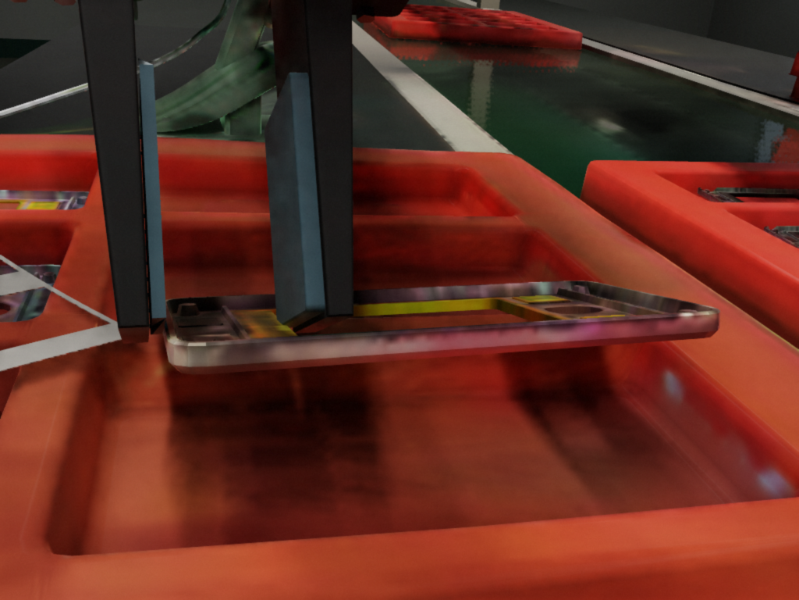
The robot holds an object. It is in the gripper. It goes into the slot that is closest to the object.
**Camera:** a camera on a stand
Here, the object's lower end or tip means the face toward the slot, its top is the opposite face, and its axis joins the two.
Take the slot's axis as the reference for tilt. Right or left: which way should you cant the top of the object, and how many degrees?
Right, 5 degrees
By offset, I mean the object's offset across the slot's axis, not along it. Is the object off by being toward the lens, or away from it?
Away from the lens, 4.7 mm.
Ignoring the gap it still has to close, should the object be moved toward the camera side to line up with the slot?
Yes
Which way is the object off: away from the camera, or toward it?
away
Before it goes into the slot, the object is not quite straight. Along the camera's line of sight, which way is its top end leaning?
Away from the camera
